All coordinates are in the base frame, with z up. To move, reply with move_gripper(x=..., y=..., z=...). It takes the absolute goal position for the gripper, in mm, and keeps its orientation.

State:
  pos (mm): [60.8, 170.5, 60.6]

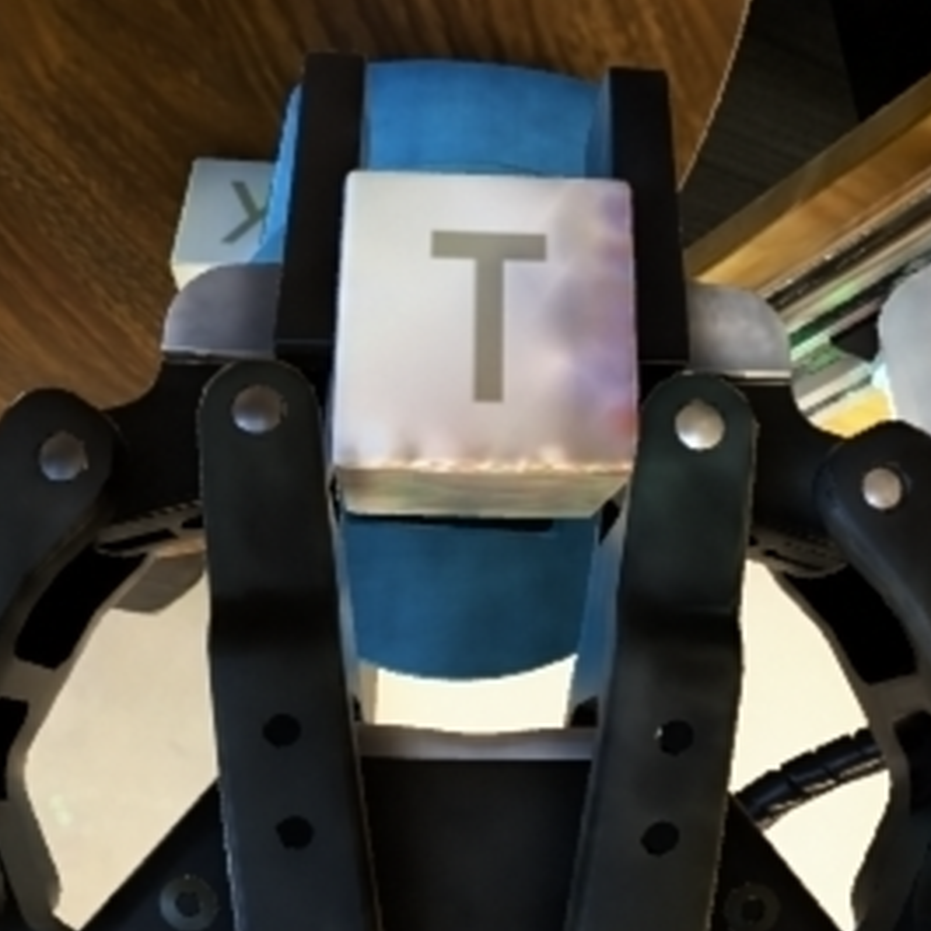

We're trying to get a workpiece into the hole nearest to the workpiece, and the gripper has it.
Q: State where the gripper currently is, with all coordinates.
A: [60.8, 170.5, 60.6]
